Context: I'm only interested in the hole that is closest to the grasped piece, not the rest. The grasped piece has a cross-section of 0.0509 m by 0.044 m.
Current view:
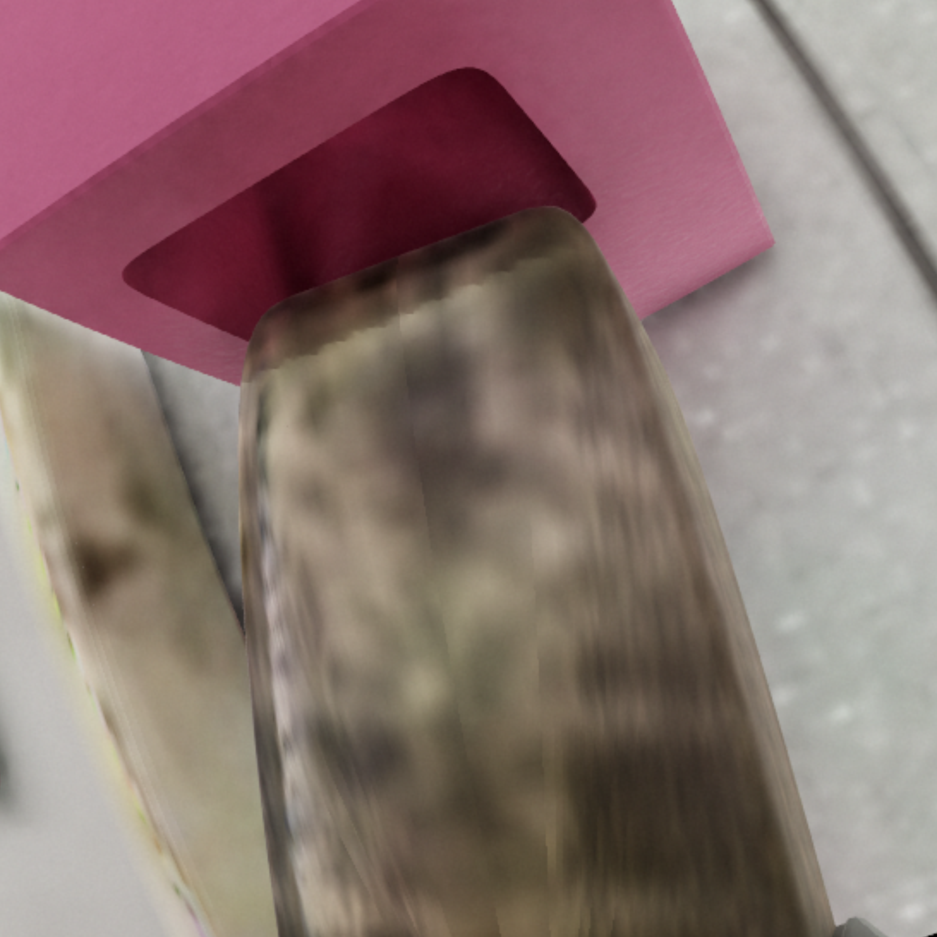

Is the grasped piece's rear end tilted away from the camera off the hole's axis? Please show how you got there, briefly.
If it were straight, the grasped piece would be seen about 65° from end-on
It's seen about 58° from end-on
Its rear end leans 65 - 58 = 7° towards the camera, so its leading end points away from the camera
So: no
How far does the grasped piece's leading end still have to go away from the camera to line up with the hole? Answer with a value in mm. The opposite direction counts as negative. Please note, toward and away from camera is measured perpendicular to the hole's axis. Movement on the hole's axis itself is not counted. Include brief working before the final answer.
Leading end at (453, 306), hole at (374, 244)
Gap along the axis ≈ 3.8 mm
Pushed straight in, it lands at (445, 284)
Its miss has a component of 59.5 px away from the camera
Scale that way ≈ 3.5 px/mm
Offset = 59.5 / 3.5 = 17.0 mm
So: -17.0
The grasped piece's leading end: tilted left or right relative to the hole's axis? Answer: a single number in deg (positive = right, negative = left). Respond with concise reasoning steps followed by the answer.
Leading end at (453, 306)
50 mm back along its center line: (520, 652)
If it were straight, that would be at (579, 640)
The difference has a component of 59.6 px left
At about 8.37 px/mm, that's 59.6 / 8.37 = 7.1 mm
Its rear end leans asin(7.1 / 50) = 8° that way, so its leading end points right
So: 8
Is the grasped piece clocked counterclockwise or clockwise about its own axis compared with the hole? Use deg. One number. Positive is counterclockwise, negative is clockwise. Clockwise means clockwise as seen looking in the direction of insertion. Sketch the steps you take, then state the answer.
Across its leading end, its midline runs from (327, 350) to (588, 256)
Matched to the hole, that would run from (334, 355) to (584, 250)
So it's rolled about 5° clockwise
So: -5
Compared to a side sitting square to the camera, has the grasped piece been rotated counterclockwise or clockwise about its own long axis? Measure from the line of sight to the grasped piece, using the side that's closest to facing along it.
counterclockwise
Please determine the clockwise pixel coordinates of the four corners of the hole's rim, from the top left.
(103, 276), (474, 51), (607, 211), (311, 368)
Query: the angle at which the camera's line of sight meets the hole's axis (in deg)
59 degrees
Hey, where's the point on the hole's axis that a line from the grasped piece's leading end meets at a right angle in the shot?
(382, 269)
